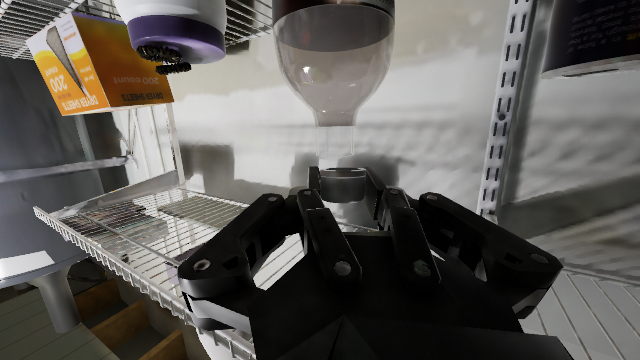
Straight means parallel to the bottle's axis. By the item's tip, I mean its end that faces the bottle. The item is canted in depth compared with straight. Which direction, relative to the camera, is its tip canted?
Away from the camera
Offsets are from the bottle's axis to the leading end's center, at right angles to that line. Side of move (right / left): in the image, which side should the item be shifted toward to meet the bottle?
Left
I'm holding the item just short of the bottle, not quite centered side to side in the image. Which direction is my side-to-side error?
Rightward.
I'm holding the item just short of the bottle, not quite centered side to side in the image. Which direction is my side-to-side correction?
Leftward.
